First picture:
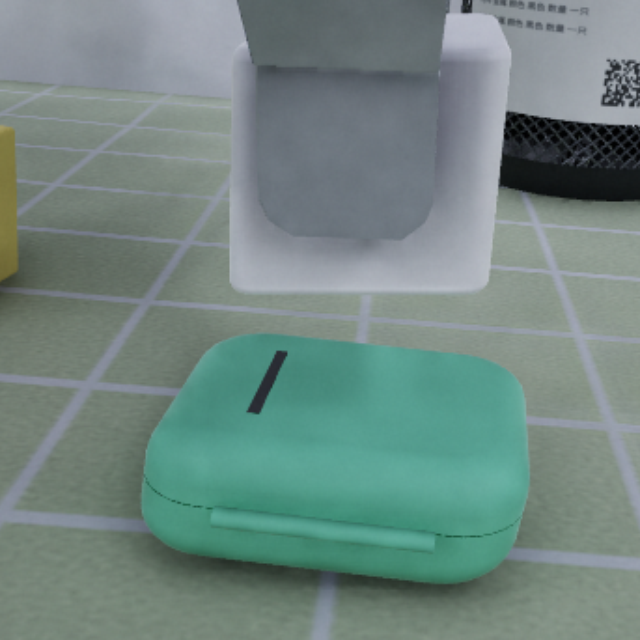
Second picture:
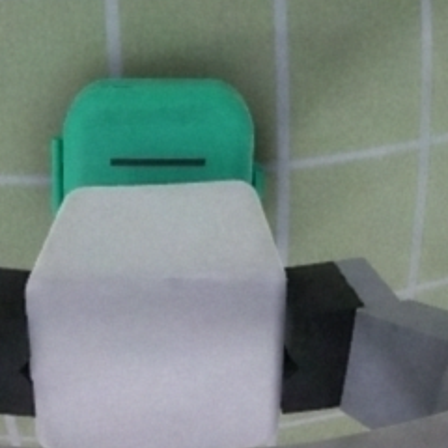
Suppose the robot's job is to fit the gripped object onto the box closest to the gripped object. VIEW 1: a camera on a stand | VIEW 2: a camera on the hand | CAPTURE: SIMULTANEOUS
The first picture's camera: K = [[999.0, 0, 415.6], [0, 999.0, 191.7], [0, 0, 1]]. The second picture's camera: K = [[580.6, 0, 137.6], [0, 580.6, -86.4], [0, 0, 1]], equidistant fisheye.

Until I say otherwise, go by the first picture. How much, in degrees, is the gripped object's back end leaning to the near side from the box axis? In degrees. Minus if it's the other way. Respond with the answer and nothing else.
1

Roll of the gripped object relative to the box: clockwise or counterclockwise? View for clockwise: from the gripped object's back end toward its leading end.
counterclockwise

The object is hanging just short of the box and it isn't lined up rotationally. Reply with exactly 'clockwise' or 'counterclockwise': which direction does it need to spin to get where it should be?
clockwise

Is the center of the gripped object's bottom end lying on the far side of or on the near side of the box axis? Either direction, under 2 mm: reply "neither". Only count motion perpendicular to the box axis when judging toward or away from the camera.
neither

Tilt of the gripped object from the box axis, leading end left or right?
right
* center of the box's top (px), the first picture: (354, 388)
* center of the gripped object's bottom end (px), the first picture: (365, 252)
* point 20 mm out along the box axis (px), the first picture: (364, 258)
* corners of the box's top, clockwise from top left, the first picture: (226, 322), (512, 353), (519, 474), (157, 433)
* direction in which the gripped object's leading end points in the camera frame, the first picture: [0.01, 0.96, 0.29]
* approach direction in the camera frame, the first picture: [-0.09, 0.96, 0.28]
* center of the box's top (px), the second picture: (157, 216)
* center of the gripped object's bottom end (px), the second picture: (160, 267)
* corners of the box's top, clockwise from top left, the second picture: (70, 112), (247, 112), (235, 301), (74, 303)
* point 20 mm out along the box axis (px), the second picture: (162, 264)
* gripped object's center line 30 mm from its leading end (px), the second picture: (167, 359)
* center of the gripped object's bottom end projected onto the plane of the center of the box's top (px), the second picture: (155, 217)
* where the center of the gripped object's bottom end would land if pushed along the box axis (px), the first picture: (355, 390)
